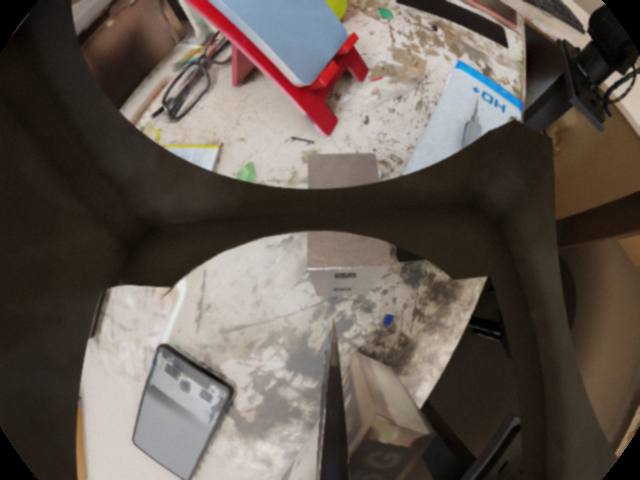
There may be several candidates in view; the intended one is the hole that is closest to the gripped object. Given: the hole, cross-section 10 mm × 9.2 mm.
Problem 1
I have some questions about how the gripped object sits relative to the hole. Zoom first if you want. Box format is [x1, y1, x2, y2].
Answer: [250, 230, 410, 390]
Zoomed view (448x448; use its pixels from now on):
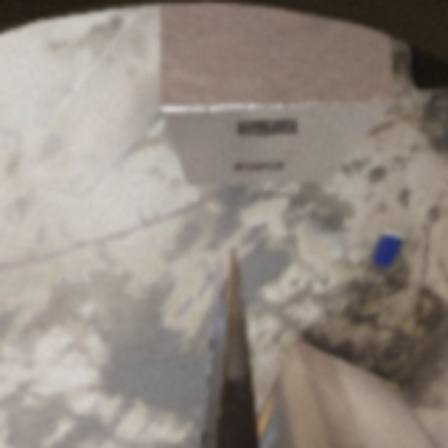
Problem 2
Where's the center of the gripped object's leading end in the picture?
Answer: (226, 252)
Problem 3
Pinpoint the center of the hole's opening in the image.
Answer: (268, 128)
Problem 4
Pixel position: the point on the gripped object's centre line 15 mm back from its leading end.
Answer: (228, 359)
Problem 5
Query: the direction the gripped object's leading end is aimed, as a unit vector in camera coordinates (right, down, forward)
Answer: [-0.01, -0.87, 0.50]
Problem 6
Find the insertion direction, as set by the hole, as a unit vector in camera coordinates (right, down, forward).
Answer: [-0.02, -0.93, 0.37]
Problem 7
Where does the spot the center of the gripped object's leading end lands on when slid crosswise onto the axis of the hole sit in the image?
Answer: (273, 251)
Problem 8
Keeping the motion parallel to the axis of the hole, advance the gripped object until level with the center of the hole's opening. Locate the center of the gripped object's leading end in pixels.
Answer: (222, 129)
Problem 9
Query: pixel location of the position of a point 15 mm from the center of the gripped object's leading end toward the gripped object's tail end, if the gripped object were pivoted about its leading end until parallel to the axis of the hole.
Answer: (228, 359)
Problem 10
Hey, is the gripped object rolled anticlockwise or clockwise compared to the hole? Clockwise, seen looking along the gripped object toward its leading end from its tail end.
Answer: clockwise
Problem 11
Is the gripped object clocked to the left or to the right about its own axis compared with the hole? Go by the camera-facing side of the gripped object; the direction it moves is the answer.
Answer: right
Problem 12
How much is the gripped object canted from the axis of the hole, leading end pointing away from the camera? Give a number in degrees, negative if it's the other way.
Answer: 8
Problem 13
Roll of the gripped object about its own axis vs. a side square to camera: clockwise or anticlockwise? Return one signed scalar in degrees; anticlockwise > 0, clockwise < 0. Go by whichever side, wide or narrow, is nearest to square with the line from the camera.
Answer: -17
